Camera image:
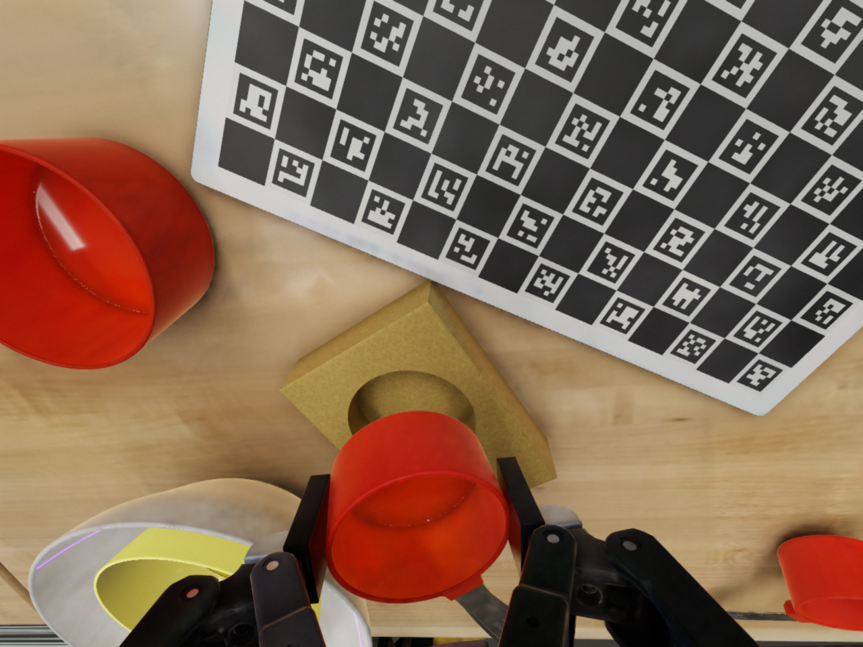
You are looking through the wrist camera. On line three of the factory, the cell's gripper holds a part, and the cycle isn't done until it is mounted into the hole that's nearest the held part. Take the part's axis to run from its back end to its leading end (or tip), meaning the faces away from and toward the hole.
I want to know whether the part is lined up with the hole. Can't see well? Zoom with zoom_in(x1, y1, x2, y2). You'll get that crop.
zoom_in(240, 280, 590, 630)
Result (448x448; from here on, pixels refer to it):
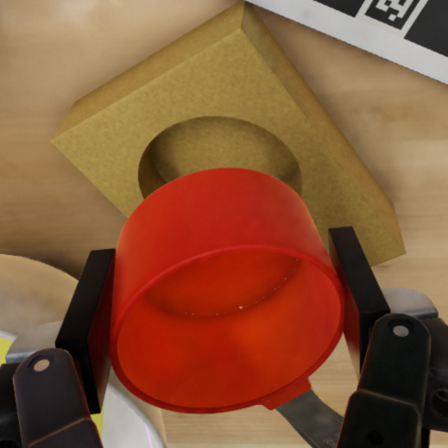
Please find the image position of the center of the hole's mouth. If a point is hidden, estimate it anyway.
(219, 184)
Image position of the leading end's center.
(216, 242)
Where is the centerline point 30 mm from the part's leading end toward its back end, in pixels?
(231, 326)
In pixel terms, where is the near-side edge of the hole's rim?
(229, 117)
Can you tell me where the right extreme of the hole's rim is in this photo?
(301, 196)
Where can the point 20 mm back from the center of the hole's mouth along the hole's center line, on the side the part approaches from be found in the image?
(213, 223)
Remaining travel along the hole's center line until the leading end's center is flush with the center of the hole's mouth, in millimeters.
36.4 mm
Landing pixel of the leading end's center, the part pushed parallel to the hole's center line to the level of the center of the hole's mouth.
(226, 167)
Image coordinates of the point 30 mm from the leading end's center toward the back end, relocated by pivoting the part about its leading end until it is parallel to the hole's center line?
(203, 331)
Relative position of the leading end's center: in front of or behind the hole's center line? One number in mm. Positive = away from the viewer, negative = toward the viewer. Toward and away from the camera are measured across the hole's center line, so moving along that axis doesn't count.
-9.0
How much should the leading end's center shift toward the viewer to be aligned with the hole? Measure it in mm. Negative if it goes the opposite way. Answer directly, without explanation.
-9.0
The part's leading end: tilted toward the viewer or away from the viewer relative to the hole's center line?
away
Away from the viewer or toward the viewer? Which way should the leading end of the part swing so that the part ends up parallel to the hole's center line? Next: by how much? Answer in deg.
toward, 5°
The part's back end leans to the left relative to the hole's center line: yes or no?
no
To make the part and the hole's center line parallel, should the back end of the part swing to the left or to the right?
left
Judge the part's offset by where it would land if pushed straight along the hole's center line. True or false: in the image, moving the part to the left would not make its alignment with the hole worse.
True
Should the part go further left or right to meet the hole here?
left
